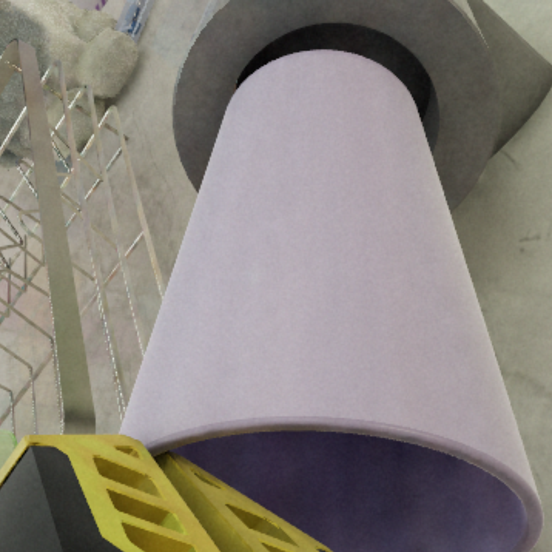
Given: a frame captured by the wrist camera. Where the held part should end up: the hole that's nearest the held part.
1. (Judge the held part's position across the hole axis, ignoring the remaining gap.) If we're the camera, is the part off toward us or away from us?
toward us
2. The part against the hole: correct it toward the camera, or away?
away
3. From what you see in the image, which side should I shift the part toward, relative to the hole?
The right
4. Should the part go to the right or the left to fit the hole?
It should go to the right.
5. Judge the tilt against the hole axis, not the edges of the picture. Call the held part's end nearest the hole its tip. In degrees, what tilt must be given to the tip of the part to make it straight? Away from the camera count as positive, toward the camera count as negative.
+13°
